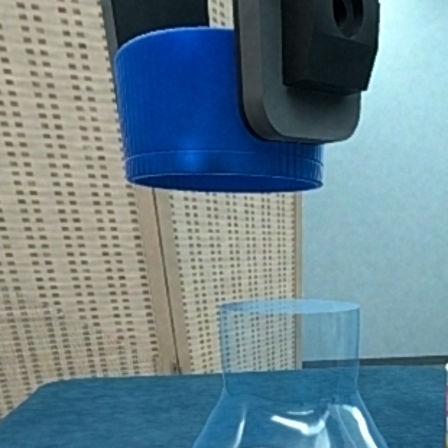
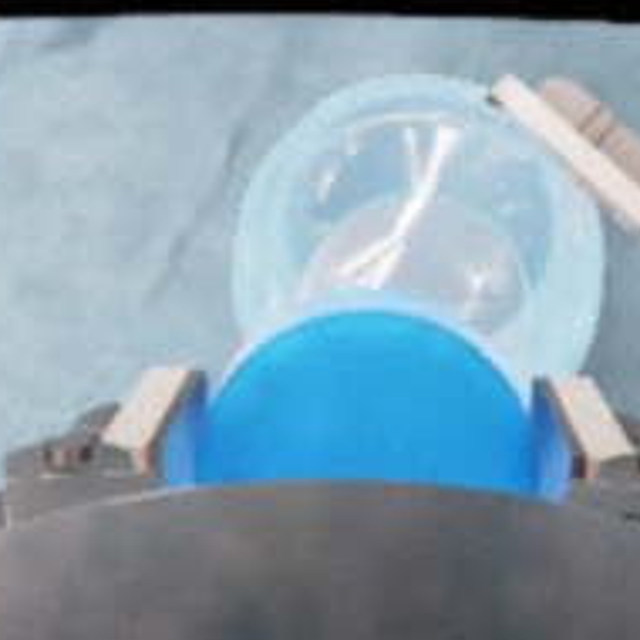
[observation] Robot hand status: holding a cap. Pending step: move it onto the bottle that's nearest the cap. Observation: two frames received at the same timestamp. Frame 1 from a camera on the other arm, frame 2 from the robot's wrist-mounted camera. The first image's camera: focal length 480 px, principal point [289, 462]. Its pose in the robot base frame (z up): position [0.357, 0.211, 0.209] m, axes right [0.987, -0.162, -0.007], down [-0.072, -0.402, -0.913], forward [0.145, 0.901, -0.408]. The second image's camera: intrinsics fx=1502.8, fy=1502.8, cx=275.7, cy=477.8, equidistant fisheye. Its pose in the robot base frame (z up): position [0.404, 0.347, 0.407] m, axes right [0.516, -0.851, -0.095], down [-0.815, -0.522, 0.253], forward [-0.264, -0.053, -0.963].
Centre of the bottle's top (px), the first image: [289, 304]
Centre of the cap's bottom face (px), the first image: [227, 185]
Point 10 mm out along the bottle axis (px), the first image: [289, 259]
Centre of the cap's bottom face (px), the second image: [368, 446]
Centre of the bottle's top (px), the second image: [414, 320]
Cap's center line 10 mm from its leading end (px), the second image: [367, 465]
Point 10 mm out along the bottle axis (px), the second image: [414, 331]
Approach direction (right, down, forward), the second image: [0.09, -0.25, 0.96]
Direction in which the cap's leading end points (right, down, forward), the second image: [0.07, -0.25, 0.97]
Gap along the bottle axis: 24.6 mm
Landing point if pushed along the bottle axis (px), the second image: [374, 406]
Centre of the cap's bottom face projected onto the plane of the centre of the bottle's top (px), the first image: [233, 306]
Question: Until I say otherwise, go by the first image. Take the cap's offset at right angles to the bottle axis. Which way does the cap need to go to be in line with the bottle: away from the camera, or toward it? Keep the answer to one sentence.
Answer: It needs to go away from the camera.
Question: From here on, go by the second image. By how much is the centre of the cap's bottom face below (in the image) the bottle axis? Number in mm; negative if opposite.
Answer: 12.5
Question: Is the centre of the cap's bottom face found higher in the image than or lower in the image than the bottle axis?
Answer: Lower
